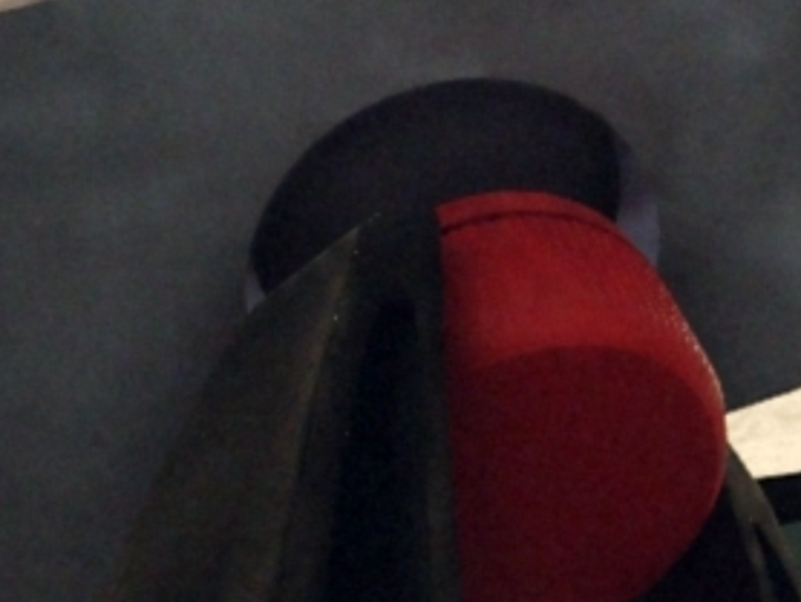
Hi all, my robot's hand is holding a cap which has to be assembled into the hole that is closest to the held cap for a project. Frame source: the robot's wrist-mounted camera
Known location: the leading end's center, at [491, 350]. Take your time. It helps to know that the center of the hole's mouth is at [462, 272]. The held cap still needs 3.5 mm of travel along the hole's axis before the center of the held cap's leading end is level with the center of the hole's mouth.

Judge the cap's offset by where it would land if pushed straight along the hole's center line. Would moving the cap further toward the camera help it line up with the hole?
Yes

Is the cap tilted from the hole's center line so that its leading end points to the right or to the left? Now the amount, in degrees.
0°

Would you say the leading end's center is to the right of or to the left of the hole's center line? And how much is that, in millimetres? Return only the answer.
Right, 0.1 mm

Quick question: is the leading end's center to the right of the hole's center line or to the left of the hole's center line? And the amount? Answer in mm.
Right, 0.1 mm

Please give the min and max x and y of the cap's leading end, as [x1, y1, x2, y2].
[310, 190, 659, 495]

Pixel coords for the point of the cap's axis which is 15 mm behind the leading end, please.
[538, 481]

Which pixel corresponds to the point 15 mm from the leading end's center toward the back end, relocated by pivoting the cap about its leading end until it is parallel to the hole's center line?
[538, 481]

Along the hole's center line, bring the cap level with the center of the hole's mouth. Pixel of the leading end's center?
[482, 325]
